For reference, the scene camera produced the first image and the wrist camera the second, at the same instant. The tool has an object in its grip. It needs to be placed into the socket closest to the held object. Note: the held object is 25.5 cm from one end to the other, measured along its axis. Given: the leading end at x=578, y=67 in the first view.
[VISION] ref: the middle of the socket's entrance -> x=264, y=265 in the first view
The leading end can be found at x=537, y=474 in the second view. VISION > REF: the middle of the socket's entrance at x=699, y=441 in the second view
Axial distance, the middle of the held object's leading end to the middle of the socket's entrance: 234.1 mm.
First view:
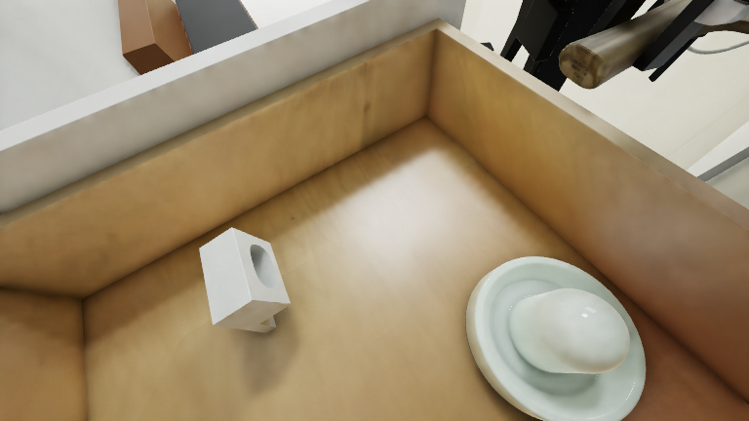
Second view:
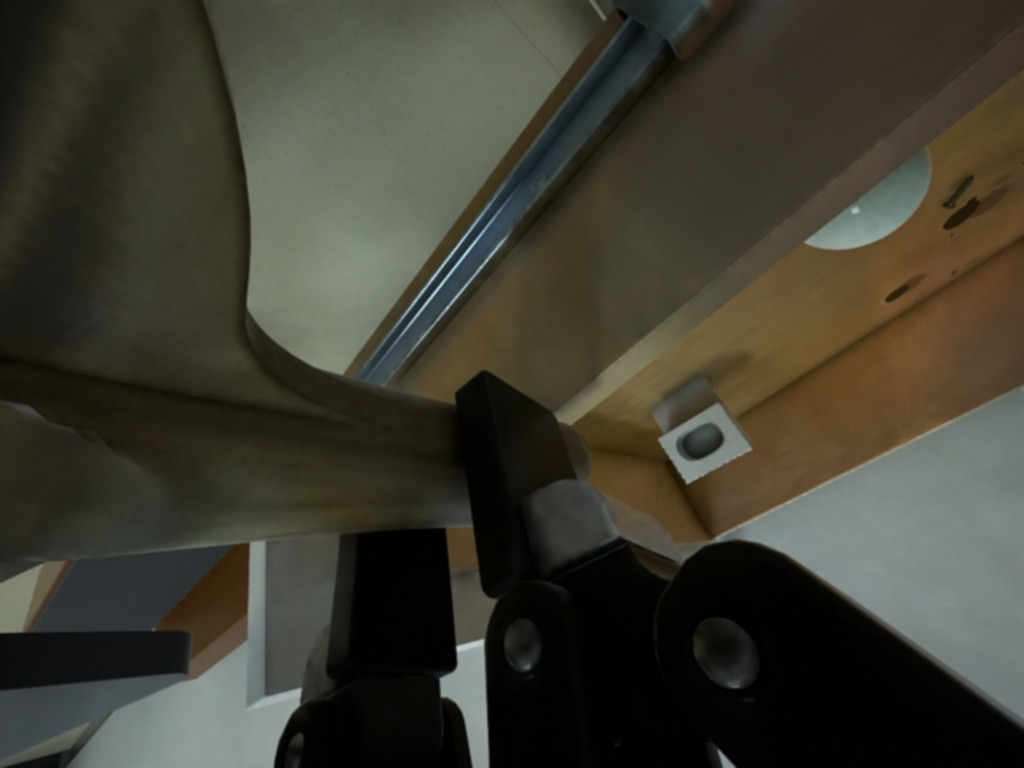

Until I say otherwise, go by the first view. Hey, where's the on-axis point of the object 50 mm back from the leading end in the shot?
x=650, y=33
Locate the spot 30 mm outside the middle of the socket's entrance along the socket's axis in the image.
x=301, y=241
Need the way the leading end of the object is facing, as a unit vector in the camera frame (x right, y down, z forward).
[-0.90, 0.43, -0.02]
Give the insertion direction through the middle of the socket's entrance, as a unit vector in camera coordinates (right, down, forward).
[-0.84, 0.54, 0.04]
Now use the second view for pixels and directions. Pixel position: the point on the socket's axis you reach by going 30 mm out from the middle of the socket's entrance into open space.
x=690, y=443
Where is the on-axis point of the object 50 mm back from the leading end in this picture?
x=393, y=463
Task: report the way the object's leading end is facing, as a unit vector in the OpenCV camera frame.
[0.54, 0.21, 0.81]
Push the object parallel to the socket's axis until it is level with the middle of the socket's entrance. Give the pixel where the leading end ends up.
x=703, y=442
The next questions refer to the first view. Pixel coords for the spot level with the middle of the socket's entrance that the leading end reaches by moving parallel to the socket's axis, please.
x=263, y=268
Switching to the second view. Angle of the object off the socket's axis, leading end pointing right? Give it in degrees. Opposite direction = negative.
-0.6
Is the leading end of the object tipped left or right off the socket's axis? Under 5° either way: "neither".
neither
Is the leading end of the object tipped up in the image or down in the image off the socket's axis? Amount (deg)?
Down, 7.7°
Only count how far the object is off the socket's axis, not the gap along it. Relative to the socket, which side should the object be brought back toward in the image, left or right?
Left
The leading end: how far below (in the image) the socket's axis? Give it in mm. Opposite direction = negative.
1
